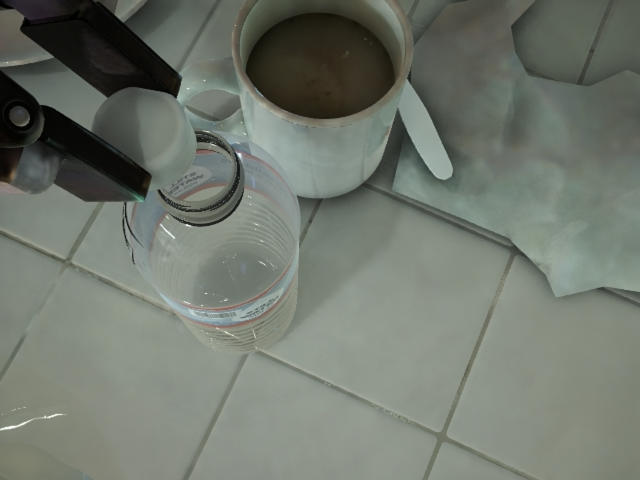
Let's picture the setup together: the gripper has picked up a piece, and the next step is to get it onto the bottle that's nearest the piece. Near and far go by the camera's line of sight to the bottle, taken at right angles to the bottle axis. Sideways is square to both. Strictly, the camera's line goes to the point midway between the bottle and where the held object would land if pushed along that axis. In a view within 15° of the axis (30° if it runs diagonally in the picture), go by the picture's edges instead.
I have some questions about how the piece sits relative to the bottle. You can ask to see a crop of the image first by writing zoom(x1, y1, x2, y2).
zoom(10, 10, 270, 270)
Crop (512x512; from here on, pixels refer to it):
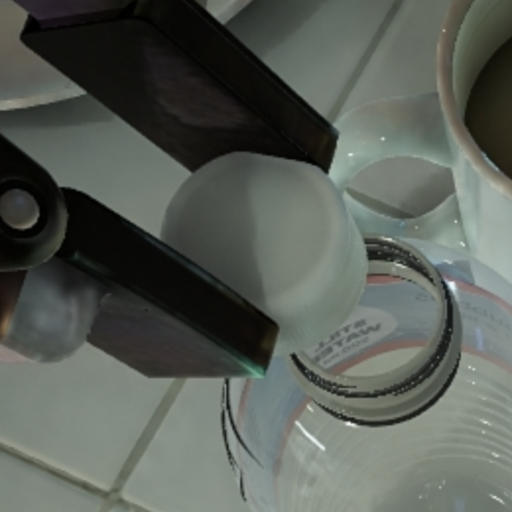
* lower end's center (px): [275, 270]
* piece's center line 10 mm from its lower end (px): [257, 239]
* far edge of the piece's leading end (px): [245, 194]
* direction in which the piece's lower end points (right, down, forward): [0.01, 0.30, 0.96]
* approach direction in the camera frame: [-0.04, 0.28, 0.96]
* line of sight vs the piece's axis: 28 deg
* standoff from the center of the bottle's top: 10.3 mm
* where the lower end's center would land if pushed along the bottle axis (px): [288, 299]
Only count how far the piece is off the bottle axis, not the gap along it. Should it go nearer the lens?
Yes
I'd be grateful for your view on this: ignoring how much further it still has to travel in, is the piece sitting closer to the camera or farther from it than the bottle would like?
farther
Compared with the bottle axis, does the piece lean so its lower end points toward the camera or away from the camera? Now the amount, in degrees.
toward, 2 deg
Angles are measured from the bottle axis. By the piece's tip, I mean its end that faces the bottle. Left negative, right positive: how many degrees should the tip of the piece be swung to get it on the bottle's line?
-2°
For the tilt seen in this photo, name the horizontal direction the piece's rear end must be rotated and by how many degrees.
Right, 2°
